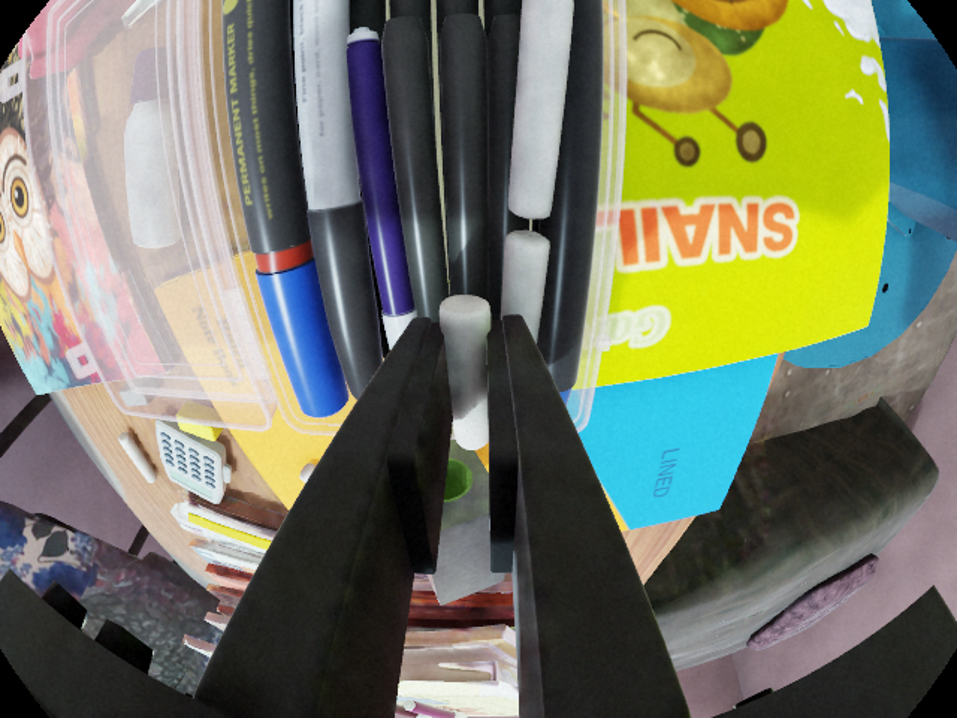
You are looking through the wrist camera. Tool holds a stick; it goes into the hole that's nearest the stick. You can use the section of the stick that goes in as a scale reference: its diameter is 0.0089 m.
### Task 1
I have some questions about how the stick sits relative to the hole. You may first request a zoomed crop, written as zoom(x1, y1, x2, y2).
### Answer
zoom(370, 270, 590, 490)
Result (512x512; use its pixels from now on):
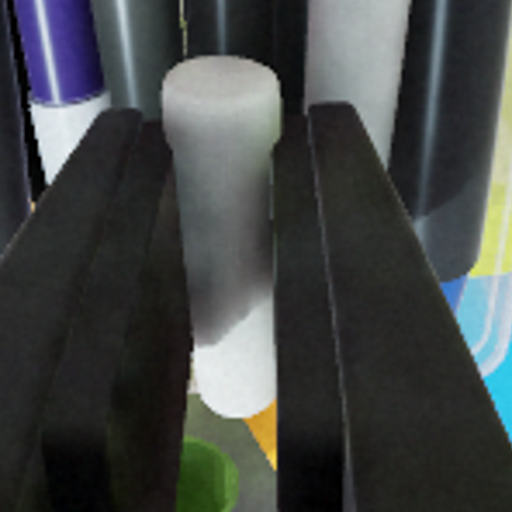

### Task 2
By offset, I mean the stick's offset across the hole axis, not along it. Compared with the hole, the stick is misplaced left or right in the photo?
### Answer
Right

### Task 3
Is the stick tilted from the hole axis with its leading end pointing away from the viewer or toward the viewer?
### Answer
away

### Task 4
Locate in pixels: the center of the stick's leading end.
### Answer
[239, 389]

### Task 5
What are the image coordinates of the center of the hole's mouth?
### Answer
[172, 484]

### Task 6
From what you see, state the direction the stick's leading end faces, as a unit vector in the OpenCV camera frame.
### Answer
[0.03, 0.78, 0.63]

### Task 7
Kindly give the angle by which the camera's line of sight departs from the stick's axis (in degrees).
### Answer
39.5

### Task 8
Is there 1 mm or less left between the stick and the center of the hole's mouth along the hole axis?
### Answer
no

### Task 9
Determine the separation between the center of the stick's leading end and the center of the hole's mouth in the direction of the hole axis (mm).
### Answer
15.1

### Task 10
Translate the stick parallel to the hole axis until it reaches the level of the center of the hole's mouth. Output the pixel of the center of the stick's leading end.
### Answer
[243, 482]
